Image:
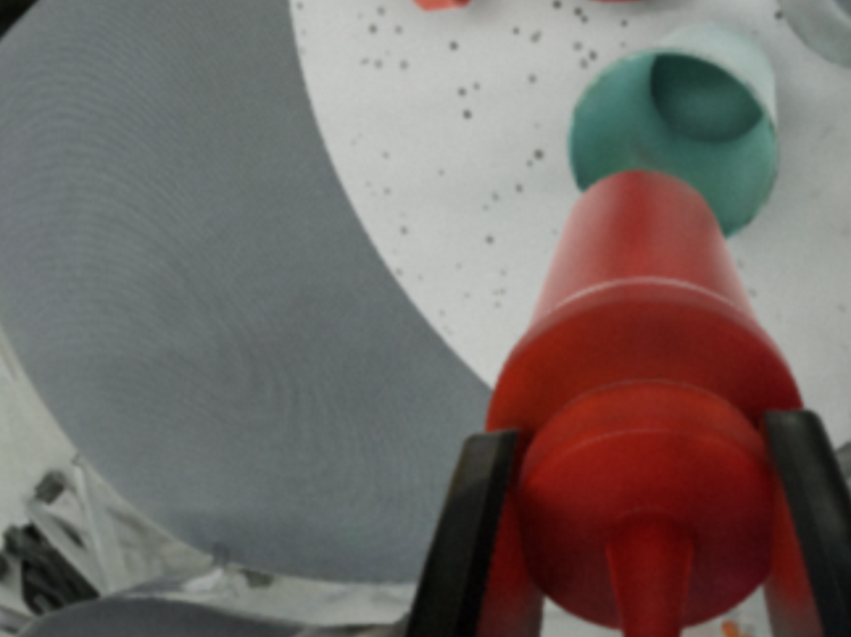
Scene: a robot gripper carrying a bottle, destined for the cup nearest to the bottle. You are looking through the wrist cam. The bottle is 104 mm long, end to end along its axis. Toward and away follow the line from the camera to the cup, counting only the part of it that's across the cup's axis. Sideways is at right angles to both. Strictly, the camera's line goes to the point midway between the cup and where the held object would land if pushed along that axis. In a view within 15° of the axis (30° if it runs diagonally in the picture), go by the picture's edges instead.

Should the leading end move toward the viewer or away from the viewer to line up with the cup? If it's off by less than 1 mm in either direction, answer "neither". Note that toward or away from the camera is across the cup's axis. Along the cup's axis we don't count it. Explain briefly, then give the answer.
Leading end at (641, 244), cup at (670, 153)
Gap along the axis ≈ 29.0 mm
Pushed straight in, it lands at (667, 192)
Its miss has a component of 35.1 px away from the viewer
Scale that way ≈ 4.09 px/mm
Offset = 35.1 / 4.09 = 8.6 mm
Answer: Toward

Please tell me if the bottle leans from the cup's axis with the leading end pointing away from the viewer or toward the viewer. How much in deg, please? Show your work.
Leading end at (641, 244)
50 mm back along its center line: (643, 359)
If it were straight, that would be at (569, 389)
The difference has a component of 54.4 px toward the viewer
At about 5.62 px/mm, that's 54.4 / 5.62 = 9.7 mm
Its back end leans asin(9.7 / 50) = 11° that way, so its leading end points away from the viewer
Answer: Away, 11°

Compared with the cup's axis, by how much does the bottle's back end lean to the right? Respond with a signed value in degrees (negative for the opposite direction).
8

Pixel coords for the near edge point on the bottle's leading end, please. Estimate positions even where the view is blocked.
(675, 175)

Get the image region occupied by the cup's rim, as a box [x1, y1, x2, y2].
[572, 55, 771, 246]

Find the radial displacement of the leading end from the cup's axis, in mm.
9.3 mm
